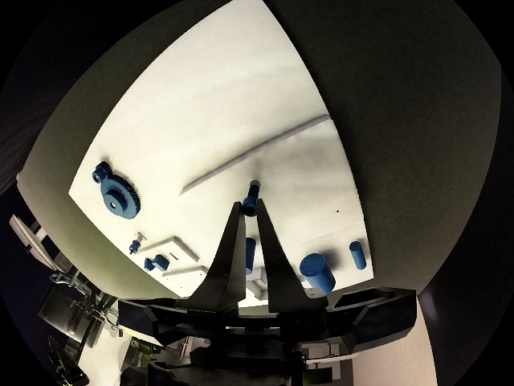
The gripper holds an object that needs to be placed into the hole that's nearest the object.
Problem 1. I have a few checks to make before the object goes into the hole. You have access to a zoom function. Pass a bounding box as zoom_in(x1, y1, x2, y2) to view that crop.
zoom_in(210, 150, 310, 250)
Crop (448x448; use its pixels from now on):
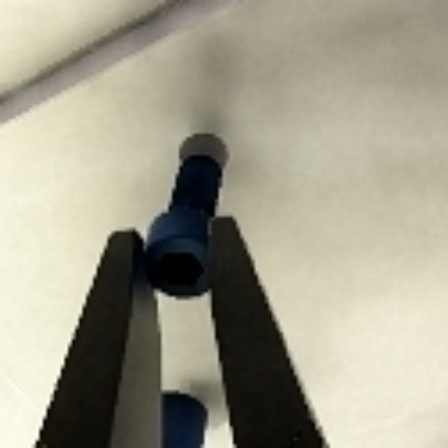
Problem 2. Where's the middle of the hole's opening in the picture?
(203, 155)
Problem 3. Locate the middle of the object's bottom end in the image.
(200, 172)
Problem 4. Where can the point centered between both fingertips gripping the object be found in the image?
(172, 233)
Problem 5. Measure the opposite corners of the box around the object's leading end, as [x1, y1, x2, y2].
[178, 153, 222, 191]
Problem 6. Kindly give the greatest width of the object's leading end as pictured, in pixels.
45 px
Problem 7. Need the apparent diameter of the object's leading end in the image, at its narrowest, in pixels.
38 px
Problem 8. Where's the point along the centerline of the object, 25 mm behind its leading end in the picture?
(182, 255)
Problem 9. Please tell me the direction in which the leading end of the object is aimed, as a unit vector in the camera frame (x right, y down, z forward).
[0.10, -0.54, 0.83]
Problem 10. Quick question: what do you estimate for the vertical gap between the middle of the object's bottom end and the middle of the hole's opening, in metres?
0.001 m
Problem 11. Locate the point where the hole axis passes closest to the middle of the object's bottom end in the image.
(203, 157)
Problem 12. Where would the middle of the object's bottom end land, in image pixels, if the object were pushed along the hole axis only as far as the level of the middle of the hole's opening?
(200, 170)
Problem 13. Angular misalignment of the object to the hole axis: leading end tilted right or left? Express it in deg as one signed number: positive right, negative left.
0.6
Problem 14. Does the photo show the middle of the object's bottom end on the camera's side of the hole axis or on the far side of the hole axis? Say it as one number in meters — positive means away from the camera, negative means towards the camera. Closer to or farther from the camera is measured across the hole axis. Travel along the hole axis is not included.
0.003
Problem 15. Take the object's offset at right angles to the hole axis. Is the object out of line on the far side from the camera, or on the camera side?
On the far side from the camera, 3 mm.
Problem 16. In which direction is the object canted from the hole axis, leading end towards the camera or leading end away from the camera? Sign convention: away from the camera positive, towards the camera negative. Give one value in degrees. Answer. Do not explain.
1.7
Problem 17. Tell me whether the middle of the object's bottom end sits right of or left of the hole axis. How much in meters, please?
0.000 m
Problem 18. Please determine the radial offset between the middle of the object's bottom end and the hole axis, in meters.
0.003 m
